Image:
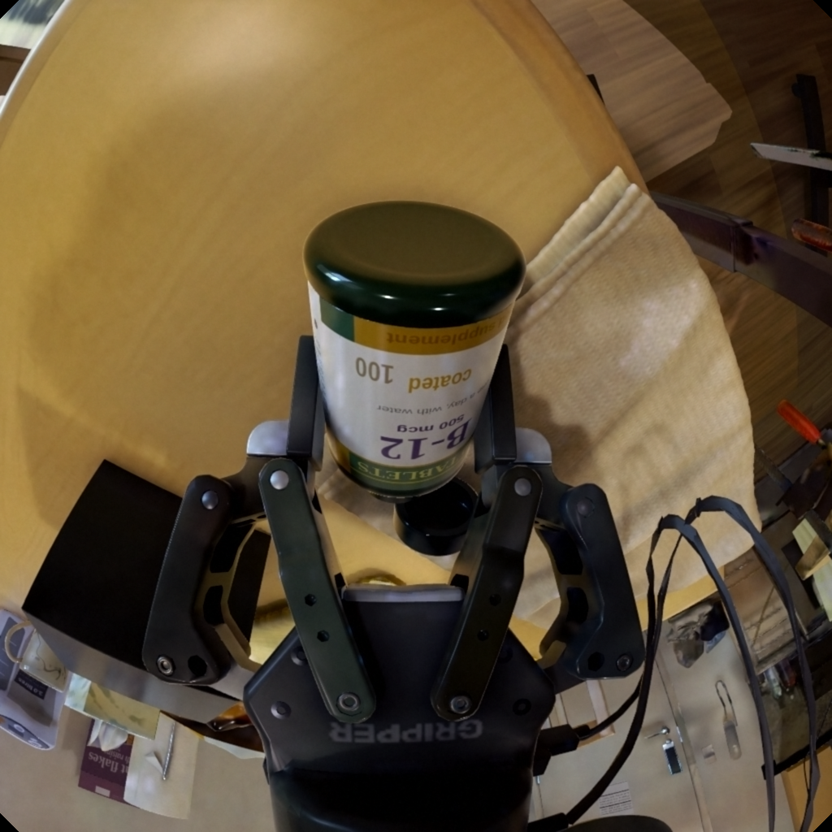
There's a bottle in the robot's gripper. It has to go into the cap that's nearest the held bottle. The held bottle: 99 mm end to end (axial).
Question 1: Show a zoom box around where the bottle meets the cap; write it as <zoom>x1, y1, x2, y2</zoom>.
<zoom>140, 220, 560, 640</zoom>
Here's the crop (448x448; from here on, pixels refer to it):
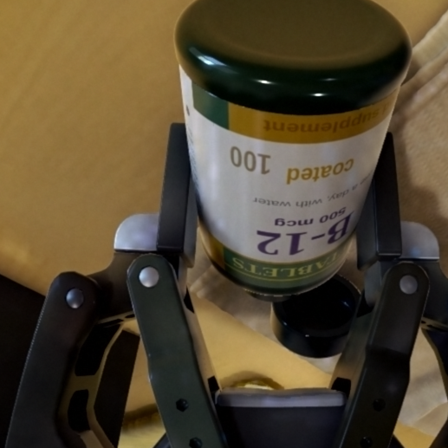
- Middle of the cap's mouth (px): [318, 301]
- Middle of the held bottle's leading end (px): [273, 265]
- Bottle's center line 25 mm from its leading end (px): [276, 226]
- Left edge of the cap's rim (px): [282, 297]
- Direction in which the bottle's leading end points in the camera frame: [-0.08, 0.63, 0.77]
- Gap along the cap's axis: 21.0 mm
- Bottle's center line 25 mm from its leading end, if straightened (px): [276, 213]
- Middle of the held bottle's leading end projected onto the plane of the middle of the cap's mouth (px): [271, 302]
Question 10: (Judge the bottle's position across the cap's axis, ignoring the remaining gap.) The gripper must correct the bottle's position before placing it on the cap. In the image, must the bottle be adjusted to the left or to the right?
To the right
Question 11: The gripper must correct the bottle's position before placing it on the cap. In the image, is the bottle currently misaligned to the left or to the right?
To the left
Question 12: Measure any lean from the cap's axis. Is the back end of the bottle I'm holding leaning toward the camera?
Yes.
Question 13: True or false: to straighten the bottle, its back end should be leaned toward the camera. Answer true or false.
false
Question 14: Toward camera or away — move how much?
3.7 mm away from the camera.
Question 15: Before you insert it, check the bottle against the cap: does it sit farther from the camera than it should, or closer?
Closer
